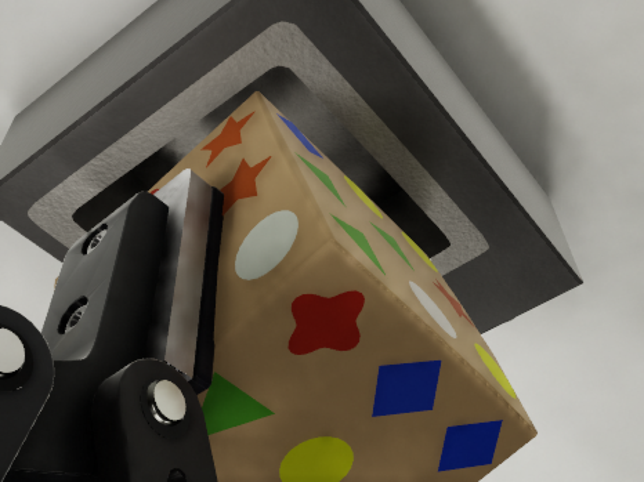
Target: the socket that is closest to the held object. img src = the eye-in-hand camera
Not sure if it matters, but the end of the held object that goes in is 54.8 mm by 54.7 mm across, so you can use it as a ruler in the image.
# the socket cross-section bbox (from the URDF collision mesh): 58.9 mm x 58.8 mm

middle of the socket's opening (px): (266, 231)
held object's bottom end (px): (250, 264)
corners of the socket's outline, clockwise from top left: (64, 216), (283, 59), (454, 244), (254, 356)
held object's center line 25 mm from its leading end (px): (274, 339)
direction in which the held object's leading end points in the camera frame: [-0.28, -0.48, 0.83]
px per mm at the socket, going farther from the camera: 3.5
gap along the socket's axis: 10.7 mm
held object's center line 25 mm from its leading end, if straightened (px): (245, 361)
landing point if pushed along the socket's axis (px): (253, 229)
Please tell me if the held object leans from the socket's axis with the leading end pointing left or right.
left
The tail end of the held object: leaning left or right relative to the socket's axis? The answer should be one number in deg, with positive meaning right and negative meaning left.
+11
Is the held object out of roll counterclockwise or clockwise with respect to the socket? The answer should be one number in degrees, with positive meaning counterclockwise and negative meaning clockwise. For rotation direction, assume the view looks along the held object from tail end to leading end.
+1
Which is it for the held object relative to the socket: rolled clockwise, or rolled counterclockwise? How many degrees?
1° counterclockwise
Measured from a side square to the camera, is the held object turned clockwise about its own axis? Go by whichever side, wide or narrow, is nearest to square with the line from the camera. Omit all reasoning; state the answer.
no
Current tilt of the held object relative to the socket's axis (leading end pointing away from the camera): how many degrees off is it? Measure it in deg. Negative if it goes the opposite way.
+12
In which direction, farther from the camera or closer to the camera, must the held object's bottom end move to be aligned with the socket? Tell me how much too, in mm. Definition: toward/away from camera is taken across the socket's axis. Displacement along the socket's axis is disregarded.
0.3 mm farther
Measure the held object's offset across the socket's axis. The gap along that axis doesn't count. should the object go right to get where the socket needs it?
yes
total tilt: 16°
